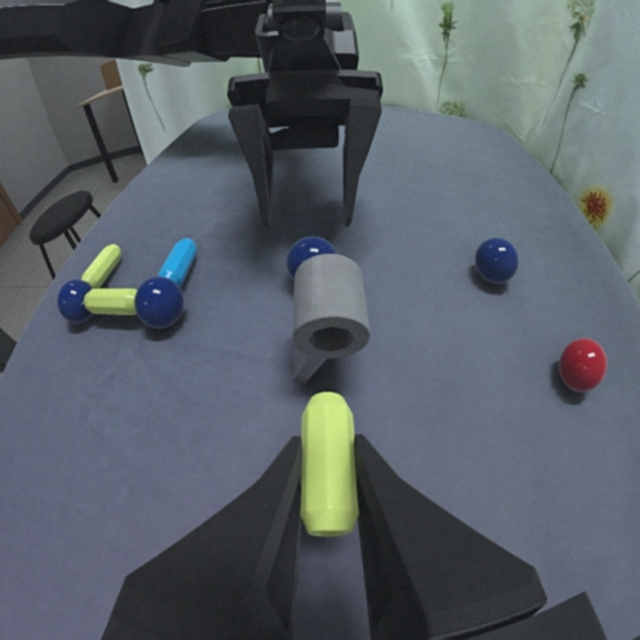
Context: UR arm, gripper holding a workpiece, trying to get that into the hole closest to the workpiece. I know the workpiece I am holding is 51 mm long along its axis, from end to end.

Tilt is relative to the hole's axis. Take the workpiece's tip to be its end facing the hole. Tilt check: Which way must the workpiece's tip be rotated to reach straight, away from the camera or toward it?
The tip must be rotated 12° toward the camera.
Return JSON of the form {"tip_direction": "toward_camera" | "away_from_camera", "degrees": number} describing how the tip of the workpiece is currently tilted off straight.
{"tip_direction": "away_from_camera", "degrees": 12}
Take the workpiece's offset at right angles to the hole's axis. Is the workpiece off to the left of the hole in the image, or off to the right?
It's off to the left.
